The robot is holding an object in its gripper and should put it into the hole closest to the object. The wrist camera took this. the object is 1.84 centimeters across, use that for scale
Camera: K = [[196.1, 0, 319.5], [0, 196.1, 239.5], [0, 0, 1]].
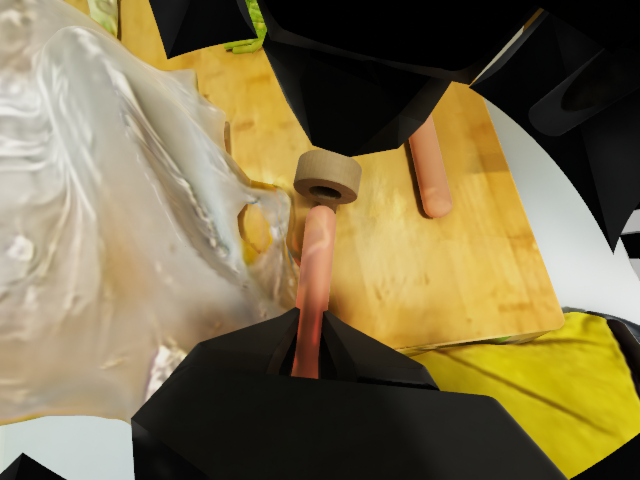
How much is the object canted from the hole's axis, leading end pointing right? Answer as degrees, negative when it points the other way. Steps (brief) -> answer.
Leading end at (323, 205)
50 mm back along its center line: (313, 288)
If it were straight, that would be at (306, 287)
The difference has a component of 7.0 px right
At about 1.7 px/mm, that's 7.0 / 1.7 = 4.1 mm
Its tail end leans asin(4.1 / 50) = 5° that way, so its leading end points left
Answer: -5
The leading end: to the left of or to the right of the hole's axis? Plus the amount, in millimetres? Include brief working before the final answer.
Leading end at (323, 205), hole at (325, 193)
Gap along the axis ≈ 6.9 mm
Pushed straight in, it lands at (325, 195)
Its miss has a component of 0.4 px right
Scale that way ≈ 1.64 px/mm
Offset = 0.4 / 1.64 = 0.2 mm
Answer: 0.2 mm right
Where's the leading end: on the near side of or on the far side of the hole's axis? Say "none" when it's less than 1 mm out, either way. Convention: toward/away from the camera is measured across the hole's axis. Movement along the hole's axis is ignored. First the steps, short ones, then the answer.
Leading end at (323, 205), hole at (325, 193)
Gap along the axis ≈ 6.9 mm
Pushed straight in, it lands at (325, 195)
Its miss has a component of 1.7 px to the far side
Scale that way ≈ 0.58 px/mm
Offset = 1.7 / 0.58 = 2.9 mm
Answer: far side
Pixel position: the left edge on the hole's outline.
(308, 189)
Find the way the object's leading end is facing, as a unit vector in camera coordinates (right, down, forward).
[0.11, -0.99, 0.10]
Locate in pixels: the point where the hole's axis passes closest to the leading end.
(322, 204)
